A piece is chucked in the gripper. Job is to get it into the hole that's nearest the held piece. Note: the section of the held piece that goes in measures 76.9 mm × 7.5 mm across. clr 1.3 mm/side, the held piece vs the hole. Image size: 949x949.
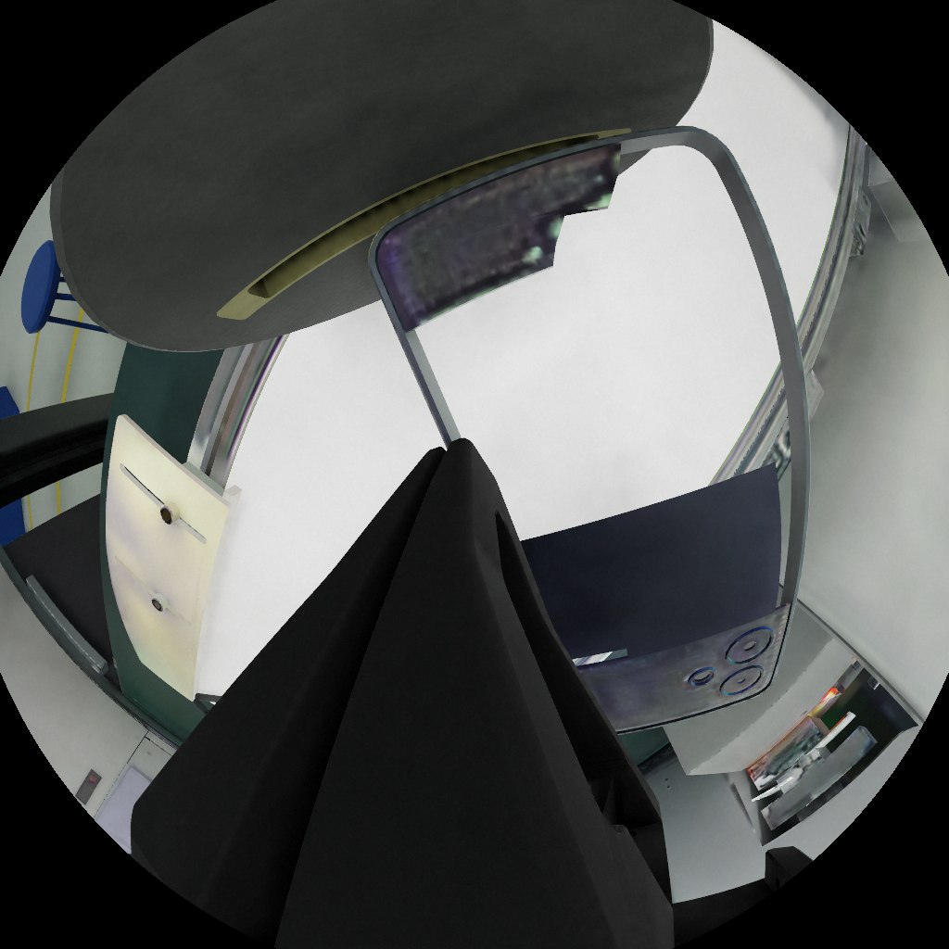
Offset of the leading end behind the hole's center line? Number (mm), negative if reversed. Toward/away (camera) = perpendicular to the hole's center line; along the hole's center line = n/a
0

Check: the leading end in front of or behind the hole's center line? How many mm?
0 mm

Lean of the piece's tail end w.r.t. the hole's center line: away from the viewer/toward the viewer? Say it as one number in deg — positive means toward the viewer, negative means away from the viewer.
1.3

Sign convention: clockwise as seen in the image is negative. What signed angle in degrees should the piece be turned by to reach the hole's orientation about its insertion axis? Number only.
-14.0

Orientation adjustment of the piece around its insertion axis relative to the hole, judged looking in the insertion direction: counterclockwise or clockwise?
clockwise
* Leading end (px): (538, 160)
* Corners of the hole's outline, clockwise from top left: (244, 291), (601, 133), (587, 155), (268, 298)
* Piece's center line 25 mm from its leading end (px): (594, 272)
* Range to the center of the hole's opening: 7.7 cm
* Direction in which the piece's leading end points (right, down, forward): [-0.38, -0.88, -0.27]
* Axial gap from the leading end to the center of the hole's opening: 4 mm
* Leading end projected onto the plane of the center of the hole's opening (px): (527, 144)
